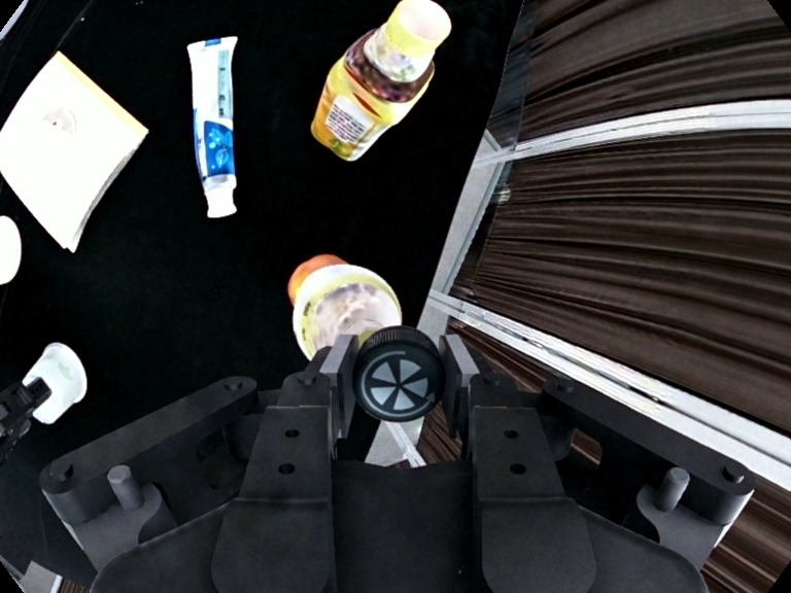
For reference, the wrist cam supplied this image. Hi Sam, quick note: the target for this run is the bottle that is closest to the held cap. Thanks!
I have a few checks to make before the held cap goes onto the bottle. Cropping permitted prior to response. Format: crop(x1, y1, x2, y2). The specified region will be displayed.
crop(310, 270, 470, 430)
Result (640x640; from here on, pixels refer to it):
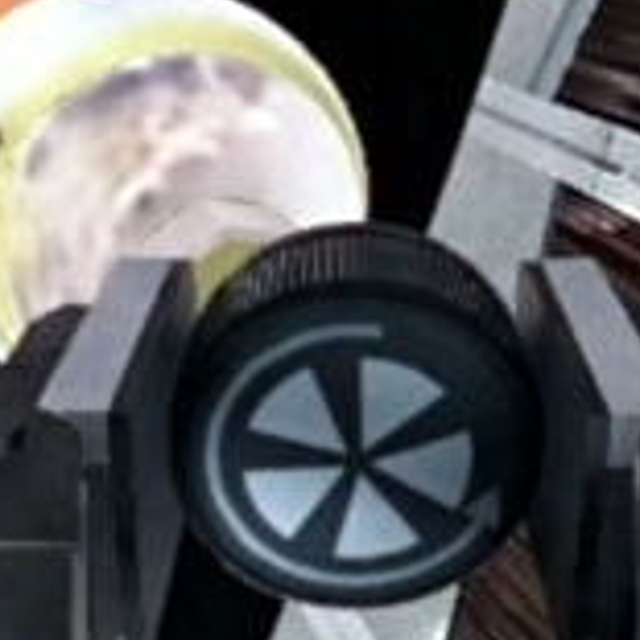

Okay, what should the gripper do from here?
Swing the held cap's rear end 19 degrees right, pivoting on its leading end. Shift the held cap 2.6 mm left and 5.2 mm down in the image. Then slide it straight on.
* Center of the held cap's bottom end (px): (354, 381)
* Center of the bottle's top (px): (247, 332)
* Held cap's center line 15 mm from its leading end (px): (357, 456)
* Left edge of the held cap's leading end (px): (184, 379)
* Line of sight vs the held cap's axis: 24 degrees
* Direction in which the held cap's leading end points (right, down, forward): [0.00, -0.21, 0.98]
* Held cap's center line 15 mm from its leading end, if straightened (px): (416, 447)
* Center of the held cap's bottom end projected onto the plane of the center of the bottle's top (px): (268, 287)
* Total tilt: 19 degrees
